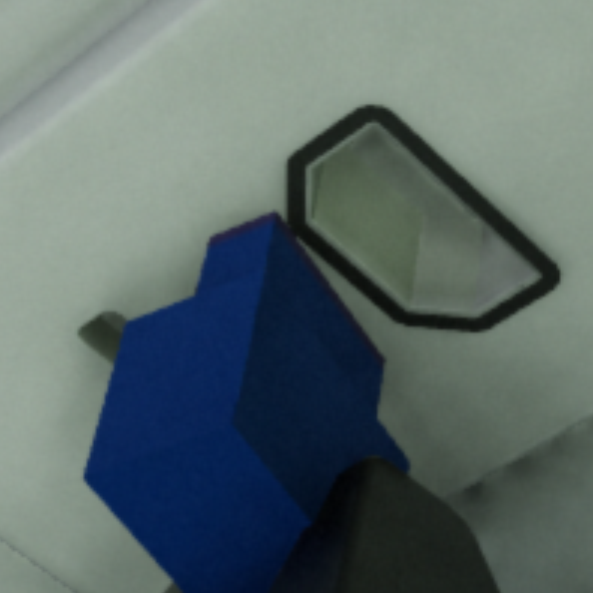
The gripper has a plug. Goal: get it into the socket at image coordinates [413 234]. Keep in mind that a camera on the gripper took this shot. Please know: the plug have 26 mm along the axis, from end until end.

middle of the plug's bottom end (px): [288, 304]
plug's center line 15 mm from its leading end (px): [261, 438]
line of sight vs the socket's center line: 40 deg
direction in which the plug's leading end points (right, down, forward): [0.09, -0.69, 0.72]
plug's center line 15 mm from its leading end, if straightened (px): [261, 440]
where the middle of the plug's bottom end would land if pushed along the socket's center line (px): [297, 258]
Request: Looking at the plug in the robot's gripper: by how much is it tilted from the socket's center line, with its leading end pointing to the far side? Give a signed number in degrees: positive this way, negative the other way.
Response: 1
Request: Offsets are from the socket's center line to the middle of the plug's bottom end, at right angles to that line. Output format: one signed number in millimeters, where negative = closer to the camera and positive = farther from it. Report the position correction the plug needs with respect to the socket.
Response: -4.4
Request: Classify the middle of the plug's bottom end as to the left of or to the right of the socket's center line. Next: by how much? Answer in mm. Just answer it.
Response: left, 8.6 mm
